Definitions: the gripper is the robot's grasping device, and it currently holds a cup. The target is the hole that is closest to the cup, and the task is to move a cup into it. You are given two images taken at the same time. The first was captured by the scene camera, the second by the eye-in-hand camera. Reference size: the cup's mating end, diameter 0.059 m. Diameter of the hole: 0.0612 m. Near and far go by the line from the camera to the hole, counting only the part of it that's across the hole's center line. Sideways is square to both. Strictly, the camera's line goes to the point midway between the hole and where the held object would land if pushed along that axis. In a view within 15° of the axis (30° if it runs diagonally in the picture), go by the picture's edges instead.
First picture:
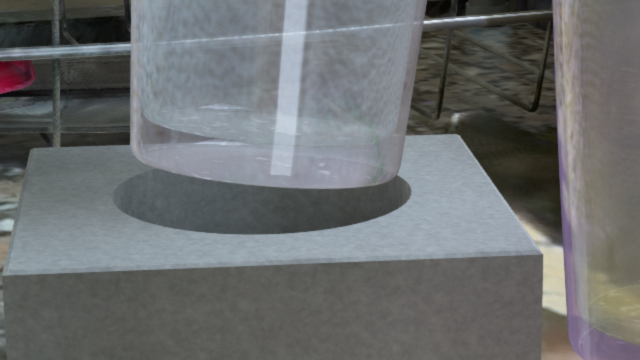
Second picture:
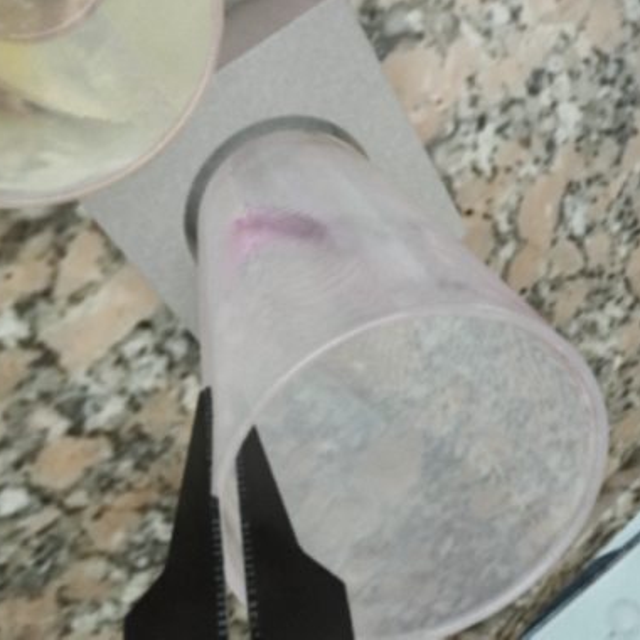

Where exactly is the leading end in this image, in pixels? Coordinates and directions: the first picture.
x=264, y=167
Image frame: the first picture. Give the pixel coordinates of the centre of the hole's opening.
x=262, y=191
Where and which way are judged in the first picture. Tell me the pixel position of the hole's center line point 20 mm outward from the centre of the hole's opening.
x=260, y=96
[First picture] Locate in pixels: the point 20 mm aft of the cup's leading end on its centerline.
x=272, y=69
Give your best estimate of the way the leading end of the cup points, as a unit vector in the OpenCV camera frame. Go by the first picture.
[-0.09, 0.98, 0.15]
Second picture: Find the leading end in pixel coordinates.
x=291, y=216
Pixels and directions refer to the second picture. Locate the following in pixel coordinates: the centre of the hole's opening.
x=285, y=212
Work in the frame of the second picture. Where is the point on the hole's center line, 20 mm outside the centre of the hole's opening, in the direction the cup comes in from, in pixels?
x=307, y=241
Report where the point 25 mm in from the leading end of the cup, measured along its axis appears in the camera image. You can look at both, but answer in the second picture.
x=308, y=253
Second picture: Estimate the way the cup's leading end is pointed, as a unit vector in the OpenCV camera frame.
[-0.23, -0.31, 0.92]
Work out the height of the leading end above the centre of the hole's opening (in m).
0.0053
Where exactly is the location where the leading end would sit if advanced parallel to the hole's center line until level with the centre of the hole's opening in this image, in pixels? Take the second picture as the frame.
x=285, y=209
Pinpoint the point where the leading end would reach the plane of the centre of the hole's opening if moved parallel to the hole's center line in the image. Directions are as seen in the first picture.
x=265, y=192
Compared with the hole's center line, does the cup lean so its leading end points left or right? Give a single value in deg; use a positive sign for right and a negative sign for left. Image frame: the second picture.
+5
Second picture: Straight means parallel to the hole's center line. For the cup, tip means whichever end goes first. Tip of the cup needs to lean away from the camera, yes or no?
No
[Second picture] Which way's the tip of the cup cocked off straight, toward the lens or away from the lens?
Away
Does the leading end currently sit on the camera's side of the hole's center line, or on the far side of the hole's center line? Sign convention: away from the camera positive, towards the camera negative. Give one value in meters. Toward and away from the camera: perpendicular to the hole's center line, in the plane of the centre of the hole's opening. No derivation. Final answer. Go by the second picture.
-0.0005
